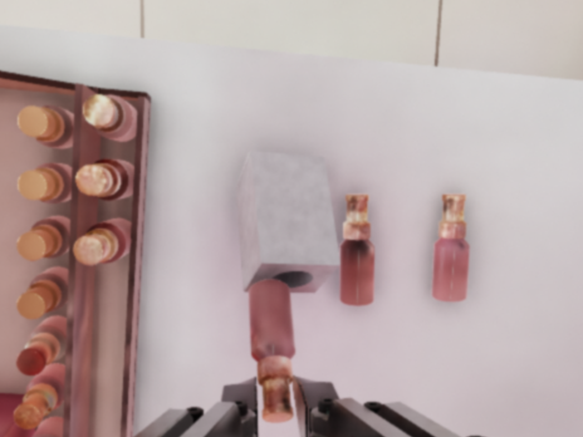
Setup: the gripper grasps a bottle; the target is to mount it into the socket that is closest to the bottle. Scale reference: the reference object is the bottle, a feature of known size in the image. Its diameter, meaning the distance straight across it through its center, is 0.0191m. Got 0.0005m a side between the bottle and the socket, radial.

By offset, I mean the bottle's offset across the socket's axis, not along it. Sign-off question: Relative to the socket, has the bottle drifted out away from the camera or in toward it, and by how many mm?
In toward the camera, 2.9 mm

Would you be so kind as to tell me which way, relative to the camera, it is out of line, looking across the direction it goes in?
Toward the camera

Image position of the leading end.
(268, 288)

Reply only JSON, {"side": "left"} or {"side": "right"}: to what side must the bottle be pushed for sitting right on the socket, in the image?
{"side": "right"}

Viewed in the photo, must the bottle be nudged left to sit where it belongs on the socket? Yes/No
No

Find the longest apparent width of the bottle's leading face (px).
41 px

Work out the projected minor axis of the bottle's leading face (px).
21 px

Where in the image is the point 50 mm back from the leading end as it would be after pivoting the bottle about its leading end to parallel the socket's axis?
(279, 400)

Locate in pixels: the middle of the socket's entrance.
(291, 279)

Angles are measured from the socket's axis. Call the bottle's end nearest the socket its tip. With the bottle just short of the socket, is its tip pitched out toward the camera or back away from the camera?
Back away from the camera

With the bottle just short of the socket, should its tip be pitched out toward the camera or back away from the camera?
Out toward the camera

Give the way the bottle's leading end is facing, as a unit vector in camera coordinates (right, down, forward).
[-0.07, -0.84, 0.54]

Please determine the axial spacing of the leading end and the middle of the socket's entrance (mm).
4.3 mm

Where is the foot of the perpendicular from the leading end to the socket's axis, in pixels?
(292, 288)

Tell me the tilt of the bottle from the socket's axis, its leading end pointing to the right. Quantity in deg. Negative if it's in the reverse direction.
1
